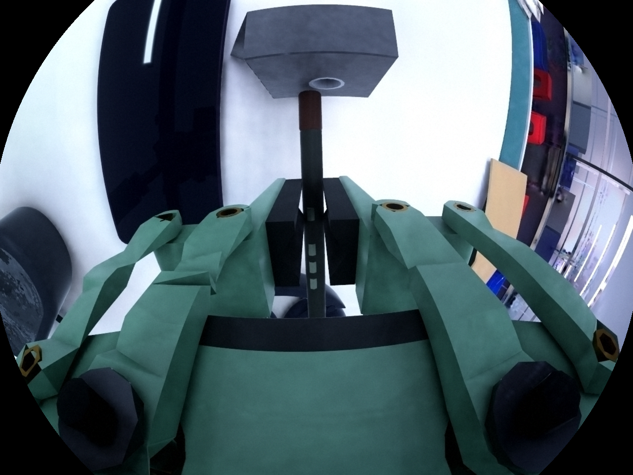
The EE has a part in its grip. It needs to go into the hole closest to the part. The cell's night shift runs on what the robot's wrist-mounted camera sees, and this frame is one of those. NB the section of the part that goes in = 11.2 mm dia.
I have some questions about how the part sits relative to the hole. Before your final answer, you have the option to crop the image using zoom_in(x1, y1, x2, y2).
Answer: zoom_in(250, 60, 360, 170)
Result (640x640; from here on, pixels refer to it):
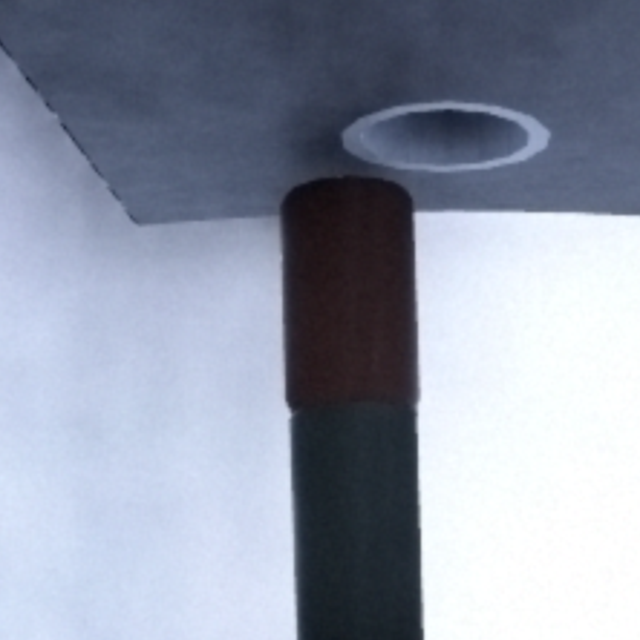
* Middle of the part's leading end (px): (346, 191)
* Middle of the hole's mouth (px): (445, 139)
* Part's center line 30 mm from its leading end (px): (357, 530)
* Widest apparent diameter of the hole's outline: 168 px
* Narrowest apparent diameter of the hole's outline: 56 px
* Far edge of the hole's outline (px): (443, 165)
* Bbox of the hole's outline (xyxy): [361, 109, 529, 165]
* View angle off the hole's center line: 69 degrees
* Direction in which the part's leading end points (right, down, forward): [-0.03, -0.96, -0.29]
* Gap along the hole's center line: 2.6 mm
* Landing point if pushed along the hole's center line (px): (346, 163)
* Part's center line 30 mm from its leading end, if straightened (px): (352, 531)
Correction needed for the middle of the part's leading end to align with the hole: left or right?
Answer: Right
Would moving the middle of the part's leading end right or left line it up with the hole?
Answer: Right
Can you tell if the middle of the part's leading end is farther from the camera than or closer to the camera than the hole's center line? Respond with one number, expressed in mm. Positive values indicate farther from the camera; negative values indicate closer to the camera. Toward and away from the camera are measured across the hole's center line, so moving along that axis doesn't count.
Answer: 5.8
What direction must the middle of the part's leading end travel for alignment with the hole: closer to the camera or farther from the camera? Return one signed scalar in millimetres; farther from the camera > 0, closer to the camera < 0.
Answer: -5.8
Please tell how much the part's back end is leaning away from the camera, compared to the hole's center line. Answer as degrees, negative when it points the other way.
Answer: -1
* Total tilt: 1 degree
